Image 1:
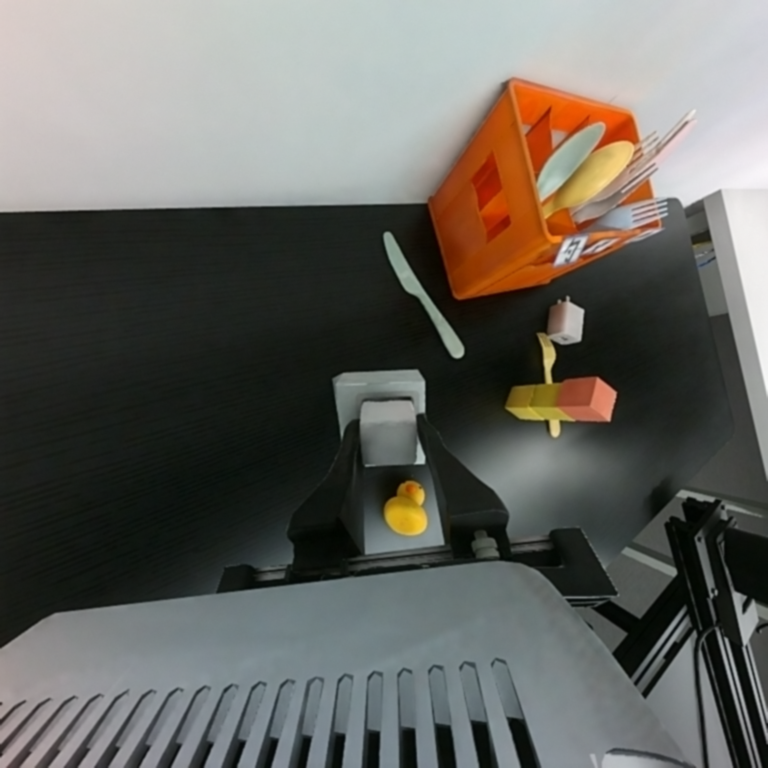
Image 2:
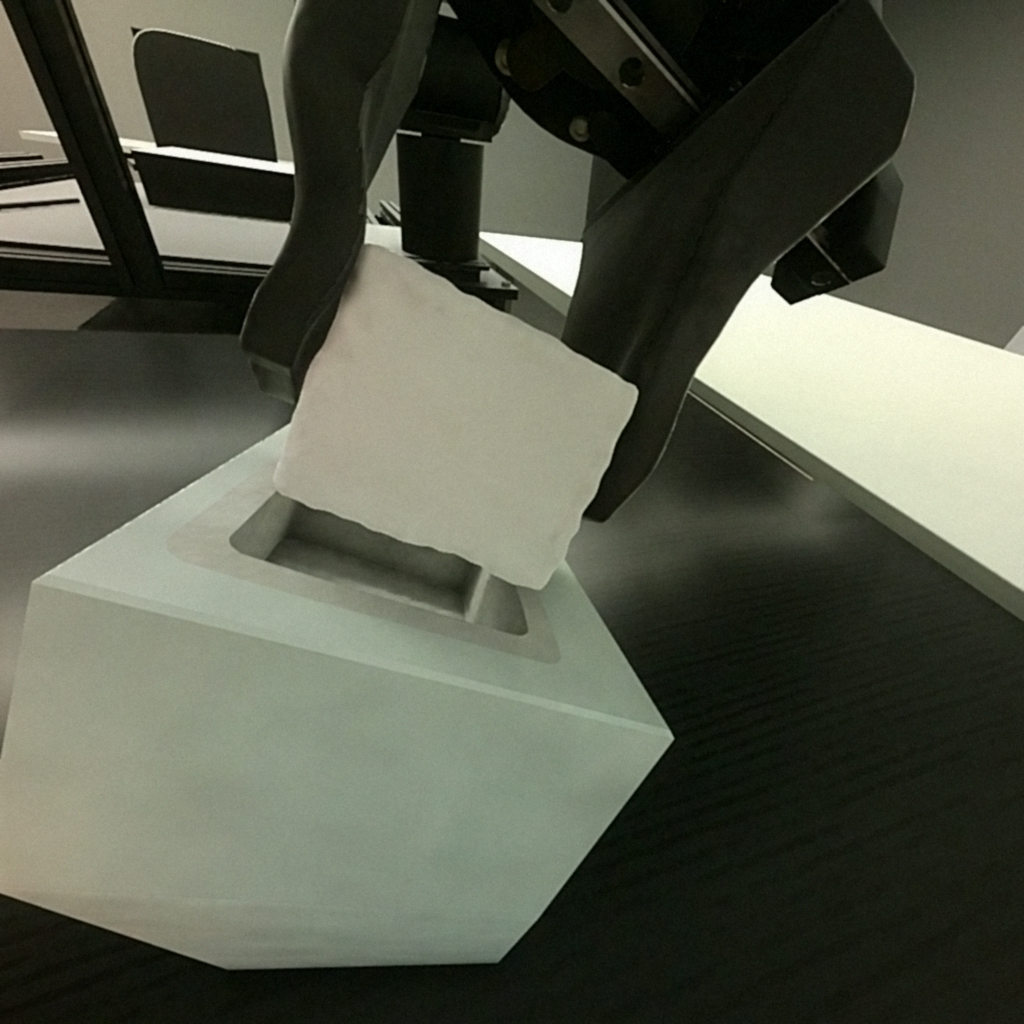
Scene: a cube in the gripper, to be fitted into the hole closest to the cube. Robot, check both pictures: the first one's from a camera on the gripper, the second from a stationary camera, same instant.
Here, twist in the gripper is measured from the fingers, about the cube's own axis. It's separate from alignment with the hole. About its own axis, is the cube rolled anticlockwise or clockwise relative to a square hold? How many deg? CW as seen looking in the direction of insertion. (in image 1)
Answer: clockwise, 7 degrees
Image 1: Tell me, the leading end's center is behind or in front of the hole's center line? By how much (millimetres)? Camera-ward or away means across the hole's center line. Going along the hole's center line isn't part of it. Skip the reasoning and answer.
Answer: in front, 1.8 mm
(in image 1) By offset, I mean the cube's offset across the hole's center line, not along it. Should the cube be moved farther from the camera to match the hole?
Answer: Yes
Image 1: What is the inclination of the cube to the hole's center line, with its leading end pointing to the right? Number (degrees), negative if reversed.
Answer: 0
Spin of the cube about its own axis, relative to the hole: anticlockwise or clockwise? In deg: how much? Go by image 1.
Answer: clockwise, 1 degree
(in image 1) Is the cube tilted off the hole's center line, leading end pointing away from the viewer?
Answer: no
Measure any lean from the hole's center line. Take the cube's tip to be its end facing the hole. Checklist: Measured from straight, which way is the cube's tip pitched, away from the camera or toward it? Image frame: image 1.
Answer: The tip is pitched 5° toward the camera.
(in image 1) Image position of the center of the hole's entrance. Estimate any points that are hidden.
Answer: (388, 420)
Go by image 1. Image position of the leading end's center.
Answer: (387, 421)
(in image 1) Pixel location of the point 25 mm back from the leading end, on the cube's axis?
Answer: (387, 442)
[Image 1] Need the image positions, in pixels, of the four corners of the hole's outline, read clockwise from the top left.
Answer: (360, 398), (413, 395), (414, 442), (364, 444)
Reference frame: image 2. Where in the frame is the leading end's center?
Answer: (421, 513)
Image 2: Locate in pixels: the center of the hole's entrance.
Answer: (404, 534)
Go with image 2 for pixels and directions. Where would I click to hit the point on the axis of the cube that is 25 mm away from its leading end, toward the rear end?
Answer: (494, 349)
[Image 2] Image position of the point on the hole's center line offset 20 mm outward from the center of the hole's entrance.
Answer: (458, 413)
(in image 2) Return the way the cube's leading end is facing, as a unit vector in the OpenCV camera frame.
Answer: [-0.43, 0.88, 0.19]
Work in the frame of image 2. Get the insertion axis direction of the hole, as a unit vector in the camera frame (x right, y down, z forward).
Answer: [-0.44, 0.86, 0.26]
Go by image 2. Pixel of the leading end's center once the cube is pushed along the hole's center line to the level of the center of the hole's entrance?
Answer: (409, 541)
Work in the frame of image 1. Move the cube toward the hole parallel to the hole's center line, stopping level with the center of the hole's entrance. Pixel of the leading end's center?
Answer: (386, 418)
